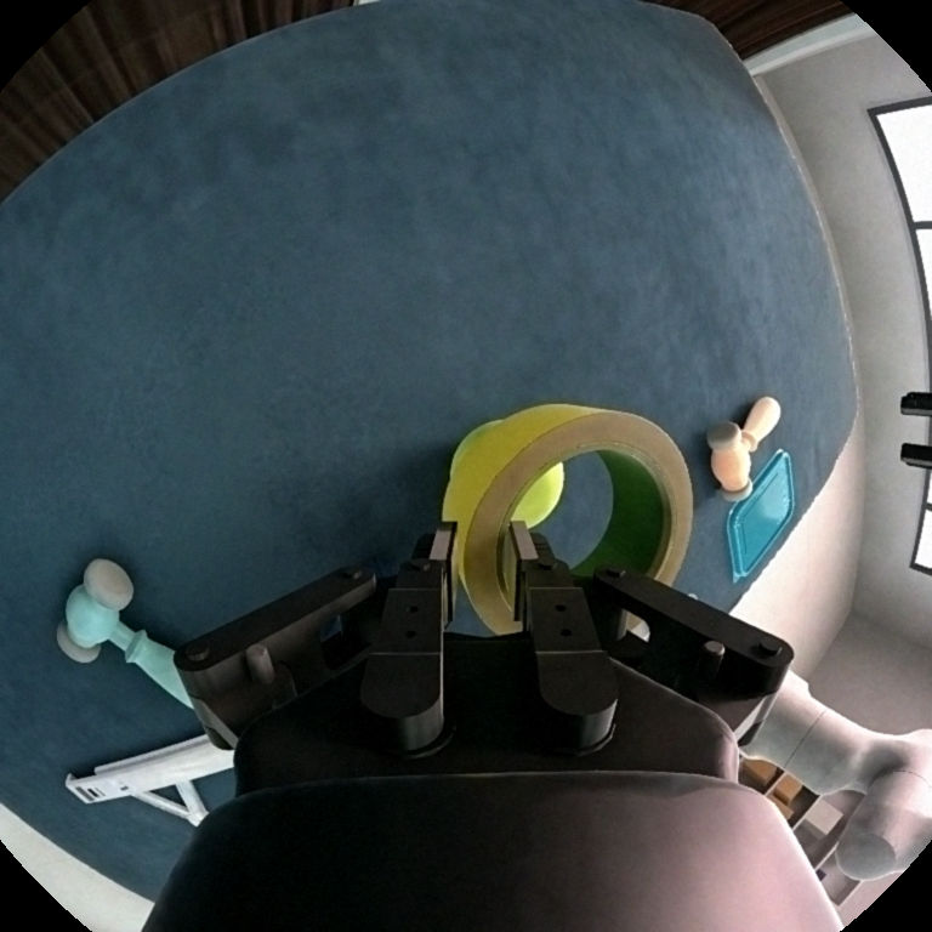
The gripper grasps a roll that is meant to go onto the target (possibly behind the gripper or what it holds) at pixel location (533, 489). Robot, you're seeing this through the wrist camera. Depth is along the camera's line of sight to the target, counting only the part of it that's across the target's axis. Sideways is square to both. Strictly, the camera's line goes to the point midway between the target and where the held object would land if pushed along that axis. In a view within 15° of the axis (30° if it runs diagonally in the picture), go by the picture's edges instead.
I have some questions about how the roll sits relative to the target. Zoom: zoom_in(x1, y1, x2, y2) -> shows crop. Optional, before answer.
zoom_in(290, 260, 650, 620)
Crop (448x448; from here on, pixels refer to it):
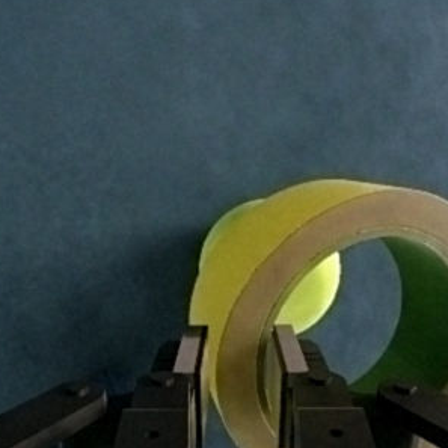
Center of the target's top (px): (303, 285)
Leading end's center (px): (320, 310)
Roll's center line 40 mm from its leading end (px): (366, 345)
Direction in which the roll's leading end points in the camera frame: [-0.20, -0.19, 0.96]
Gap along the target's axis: 11.2 mm
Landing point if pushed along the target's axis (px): (306, 302)
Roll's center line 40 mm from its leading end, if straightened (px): (381, 342)
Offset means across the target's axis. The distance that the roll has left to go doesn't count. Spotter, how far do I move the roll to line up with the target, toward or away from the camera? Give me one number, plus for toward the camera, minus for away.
+5.4 mm
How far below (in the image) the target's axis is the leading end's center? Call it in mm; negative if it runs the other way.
5.6
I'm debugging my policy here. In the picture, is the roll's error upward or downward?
Downward
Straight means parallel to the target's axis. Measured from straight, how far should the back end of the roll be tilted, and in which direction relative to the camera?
7°, away from the camera
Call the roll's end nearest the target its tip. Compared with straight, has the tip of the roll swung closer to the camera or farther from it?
farther
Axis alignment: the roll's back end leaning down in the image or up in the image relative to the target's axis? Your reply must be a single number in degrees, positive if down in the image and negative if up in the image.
4
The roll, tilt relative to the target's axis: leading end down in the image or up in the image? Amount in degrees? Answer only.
Up, 4 degrees
